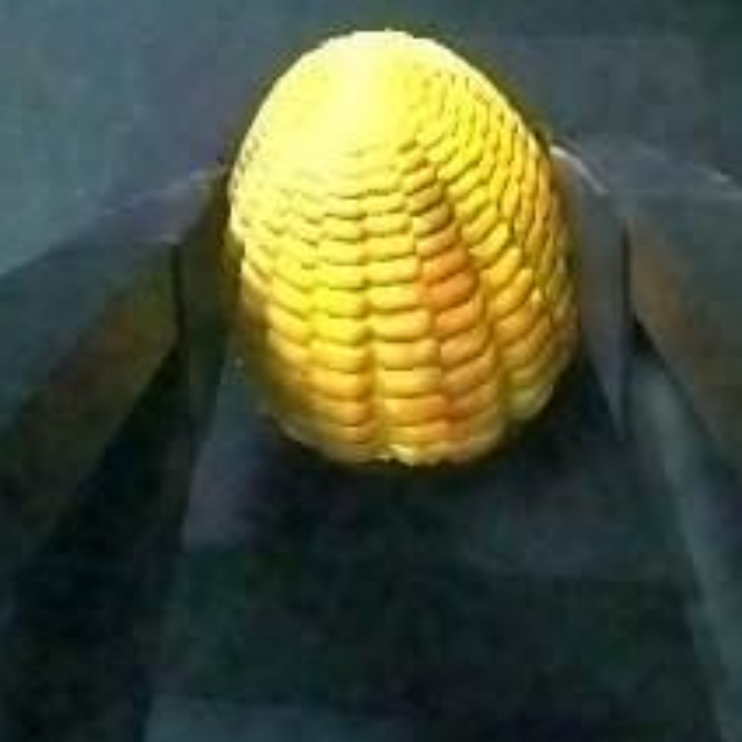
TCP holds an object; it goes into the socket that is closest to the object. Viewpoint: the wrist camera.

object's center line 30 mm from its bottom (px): (374,124)
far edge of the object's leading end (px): (381,160)
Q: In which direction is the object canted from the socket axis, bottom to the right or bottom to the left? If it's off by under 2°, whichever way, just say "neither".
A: neither
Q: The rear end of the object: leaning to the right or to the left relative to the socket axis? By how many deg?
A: left, 0.3°
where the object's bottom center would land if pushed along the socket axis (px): (415,375)
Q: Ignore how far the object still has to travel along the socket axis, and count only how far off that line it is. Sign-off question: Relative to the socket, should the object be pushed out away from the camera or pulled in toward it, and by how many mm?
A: Out away from the camera, 8.9 mm
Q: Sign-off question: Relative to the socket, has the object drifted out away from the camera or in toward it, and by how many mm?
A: In toward the camera, 8.9 mm
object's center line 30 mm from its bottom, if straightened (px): (375,118)
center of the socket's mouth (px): (404,311)
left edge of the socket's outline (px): (240,338)
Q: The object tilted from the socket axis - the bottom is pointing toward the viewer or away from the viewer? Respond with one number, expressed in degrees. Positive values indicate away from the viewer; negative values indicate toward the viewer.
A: 1.5
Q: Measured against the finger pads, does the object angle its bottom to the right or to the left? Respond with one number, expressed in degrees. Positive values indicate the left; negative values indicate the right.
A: -1.4
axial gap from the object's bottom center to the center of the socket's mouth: 15.8 mm
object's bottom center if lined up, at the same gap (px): (392,233)
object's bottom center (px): (403,298)
